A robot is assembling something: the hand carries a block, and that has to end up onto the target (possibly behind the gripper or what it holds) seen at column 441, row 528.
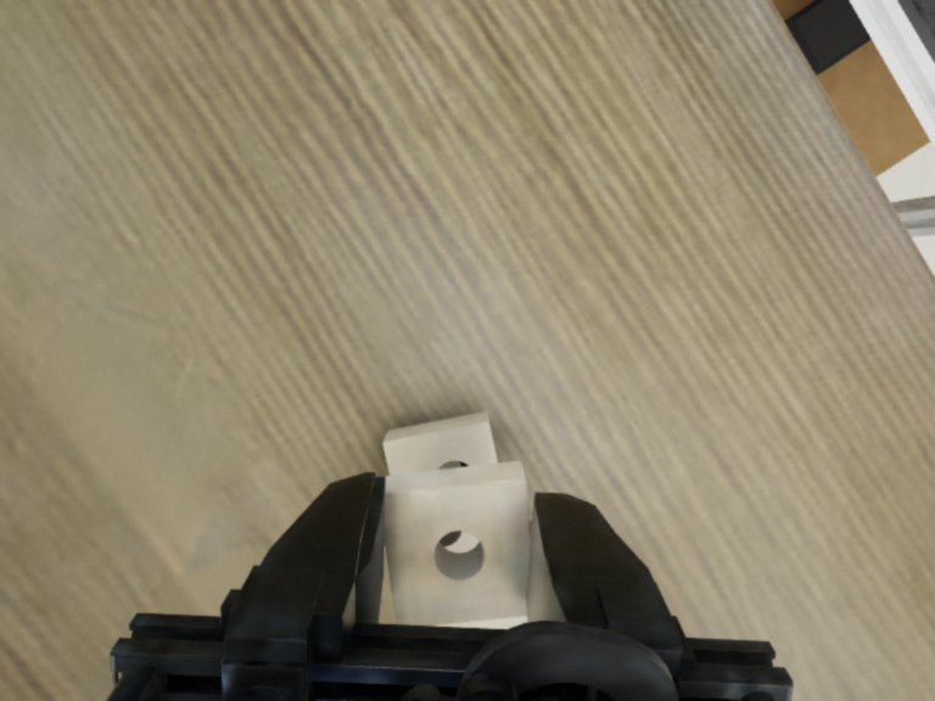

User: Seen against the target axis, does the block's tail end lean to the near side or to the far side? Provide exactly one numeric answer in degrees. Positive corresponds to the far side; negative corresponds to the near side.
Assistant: 0
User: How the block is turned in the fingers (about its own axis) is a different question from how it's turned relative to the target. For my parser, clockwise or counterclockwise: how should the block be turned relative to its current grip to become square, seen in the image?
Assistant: clockwise
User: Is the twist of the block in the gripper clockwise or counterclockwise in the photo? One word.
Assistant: counterclockwise
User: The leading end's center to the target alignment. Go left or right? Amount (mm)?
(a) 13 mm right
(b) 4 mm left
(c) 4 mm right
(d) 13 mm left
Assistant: b
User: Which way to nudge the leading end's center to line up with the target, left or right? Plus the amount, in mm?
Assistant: Left, 4 mm
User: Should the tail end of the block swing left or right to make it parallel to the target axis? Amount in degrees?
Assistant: 0°
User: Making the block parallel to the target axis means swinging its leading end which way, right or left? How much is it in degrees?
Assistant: 0°
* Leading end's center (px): (460, 530)
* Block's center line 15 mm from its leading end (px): (460, 555)
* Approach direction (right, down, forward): [-0.01, -0.11, 0.99]
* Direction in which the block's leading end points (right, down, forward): [-0.01, -0.10, 0.99]
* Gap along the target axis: 1 mm
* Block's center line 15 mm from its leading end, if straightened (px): (459, 556)
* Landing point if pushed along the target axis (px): (460, 528)
